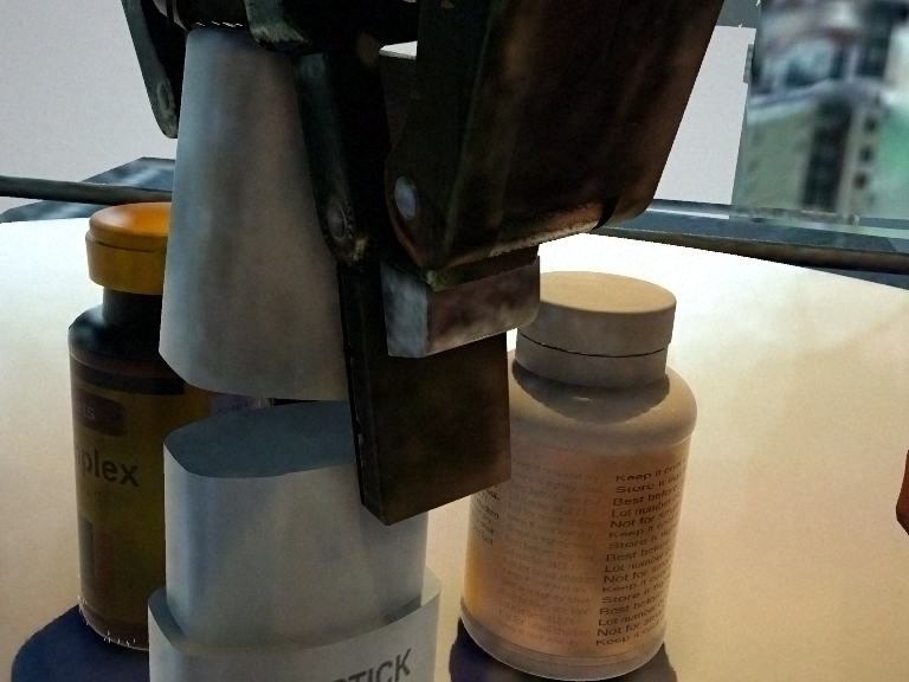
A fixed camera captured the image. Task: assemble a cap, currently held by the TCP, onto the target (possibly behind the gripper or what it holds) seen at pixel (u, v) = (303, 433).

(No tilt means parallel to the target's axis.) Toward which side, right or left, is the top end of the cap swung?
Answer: right
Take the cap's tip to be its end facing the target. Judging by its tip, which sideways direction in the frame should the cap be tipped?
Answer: Right
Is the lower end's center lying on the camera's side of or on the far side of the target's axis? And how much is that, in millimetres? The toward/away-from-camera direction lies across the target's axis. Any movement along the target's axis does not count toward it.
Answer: 0.7 mm to the camera's side
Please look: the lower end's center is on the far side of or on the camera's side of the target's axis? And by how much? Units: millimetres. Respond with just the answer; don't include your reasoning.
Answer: 0.7 mm to the camera's side
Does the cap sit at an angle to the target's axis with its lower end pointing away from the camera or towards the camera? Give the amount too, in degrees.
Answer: 1 degree towards
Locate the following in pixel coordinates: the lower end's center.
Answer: [321, 363]
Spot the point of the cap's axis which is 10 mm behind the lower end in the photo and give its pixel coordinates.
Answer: [330, 298]
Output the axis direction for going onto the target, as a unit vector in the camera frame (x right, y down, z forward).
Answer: [-0.06, 0.95, 0.30]
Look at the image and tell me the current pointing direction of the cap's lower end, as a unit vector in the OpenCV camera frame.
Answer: [-0.16, 0.95, 0.27]
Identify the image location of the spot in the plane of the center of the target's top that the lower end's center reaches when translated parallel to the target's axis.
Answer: [319, 435]
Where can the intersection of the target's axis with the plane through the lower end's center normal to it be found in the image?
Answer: [305, 361]
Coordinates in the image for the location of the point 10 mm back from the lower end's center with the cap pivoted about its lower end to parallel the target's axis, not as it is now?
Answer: [323, 297]
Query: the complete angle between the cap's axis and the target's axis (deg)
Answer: 6
